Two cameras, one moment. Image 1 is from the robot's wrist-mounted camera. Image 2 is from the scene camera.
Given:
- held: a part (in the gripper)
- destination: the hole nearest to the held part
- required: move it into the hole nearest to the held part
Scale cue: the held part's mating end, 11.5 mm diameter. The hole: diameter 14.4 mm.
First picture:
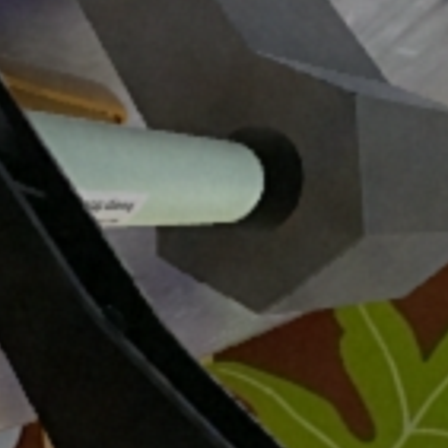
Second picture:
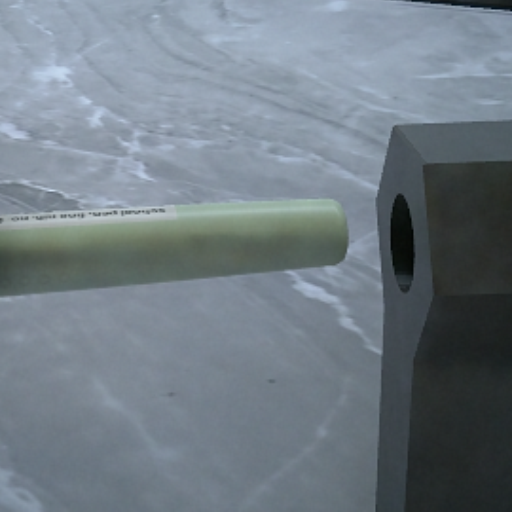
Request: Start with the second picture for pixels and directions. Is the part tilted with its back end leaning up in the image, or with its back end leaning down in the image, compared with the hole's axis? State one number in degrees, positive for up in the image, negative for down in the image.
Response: -2

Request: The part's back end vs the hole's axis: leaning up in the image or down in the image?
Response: Down

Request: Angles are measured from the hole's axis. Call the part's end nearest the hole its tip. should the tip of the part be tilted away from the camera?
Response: no

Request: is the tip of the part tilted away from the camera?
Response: yes
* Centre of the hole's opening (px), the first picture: (253, 180)
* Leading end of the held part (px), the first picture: (235, 182)
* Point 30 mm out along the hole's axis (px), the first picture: (116, 168)
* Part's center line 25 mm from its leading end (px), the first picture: (105, 175)
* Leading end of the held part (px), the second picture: (343, 231)
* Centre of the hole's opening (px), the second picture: (401, 243)
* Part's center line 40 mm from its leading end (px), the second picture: (67, 250)
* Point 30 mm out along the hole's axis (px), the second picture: (192, 250)
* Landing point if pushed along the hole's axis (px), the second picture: (400, 229)
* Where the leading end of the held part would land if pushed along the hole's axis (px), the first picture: (267, 184)
